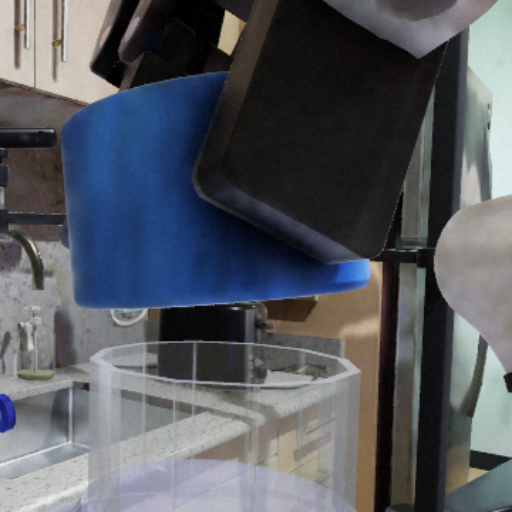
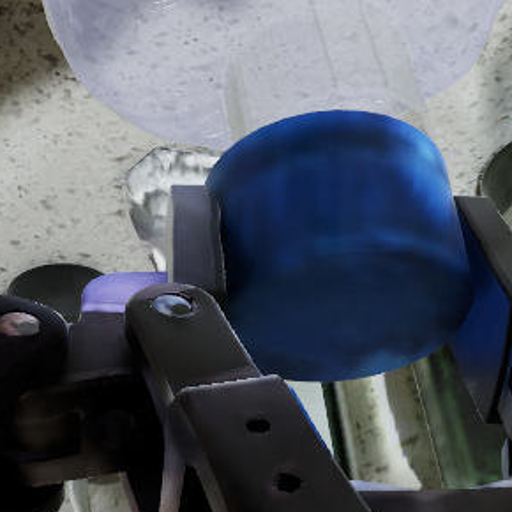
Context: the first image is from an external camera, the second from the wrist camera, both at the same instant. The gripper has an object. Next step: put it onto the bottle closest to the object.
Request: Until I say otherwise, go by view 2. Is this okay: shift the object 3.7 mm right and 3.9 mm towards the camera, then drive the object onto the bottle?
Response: No. That move goes the wrong way. Tilt the object's back end 5° right and 3° towards the camera, pivoting on its leading end. Shift the object 3.7 mm right and 3.9 mm away from the camera. Then guide it straight on.
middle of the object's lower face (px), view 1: [216, 298]
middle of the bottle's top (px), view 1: [218, 358]
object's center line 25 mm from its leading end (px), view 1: [203, 127]
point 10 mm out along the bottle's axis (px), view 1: [220, 287]
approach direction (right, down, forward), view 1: [-0.01, 1.00, 0.07]
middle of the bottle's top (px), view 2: [339, 161]
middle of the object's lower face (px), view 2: [324, 187]
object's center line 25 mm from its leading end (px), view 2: [341, 316]
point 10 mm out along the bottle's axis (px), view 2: [351, 204]
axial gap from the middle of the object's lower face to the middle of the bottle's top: 8.1 mm
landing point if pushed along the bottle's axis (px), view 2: [315, 152]
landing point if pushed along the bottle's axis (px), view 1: [215, 352]
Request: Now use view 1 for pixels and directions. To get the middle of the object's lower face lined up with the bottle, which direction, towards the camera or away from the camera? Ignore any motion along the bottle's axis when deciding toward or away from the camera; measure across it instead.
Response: towards
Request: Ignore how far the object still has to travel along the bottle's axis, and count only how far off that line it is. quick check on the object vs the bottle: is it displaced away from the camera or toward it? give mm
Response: away from the camera, 5.4 mm
